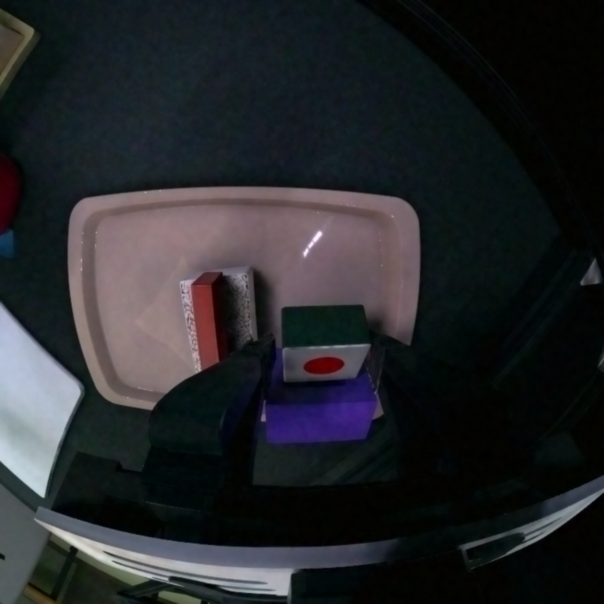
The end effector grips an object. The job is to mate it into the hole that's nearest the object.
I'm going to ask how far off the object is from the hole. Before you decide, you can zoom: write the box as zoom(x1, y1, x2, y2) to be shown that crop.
zoom(250, 300, 390, 440)
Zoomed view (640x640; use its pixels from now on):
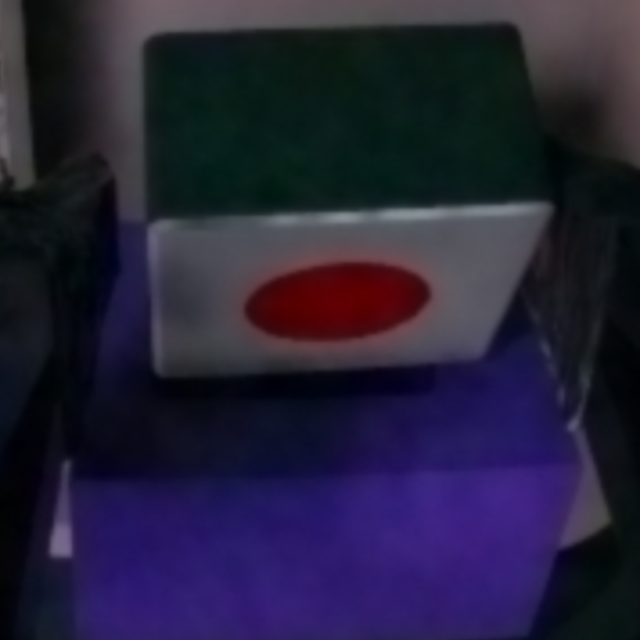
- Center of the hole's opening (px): (313, 331)
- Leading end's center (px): (314, 292)
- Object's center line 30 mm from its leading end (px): (332, 153)
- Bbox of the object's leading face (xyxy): [149, 206, 485, 381]
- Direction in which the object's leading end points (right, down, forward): [-0.01, 0.61, 0.79]
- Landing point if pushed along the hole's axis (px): (310, 328)
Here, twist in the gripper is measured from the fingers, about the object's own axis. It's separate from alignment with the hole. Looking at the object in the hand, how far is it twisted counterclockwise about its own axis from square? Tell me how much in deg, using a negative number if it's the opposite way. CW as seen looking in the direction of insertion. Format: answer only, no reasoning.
2.8
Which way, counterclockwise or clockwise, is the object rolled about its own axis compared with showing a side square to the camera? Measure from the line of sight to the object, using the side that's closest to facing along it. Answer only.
Counterclockwise
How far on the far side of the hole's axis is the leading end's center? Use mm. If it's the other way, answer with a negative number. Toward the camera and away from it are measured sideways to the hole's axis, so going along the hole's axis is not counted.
0.3
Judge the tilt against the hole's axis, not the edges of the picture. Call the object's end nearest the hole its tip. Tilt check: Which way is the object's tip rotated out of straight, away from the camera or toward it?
The tip is rotated 22.5° away from the camera.
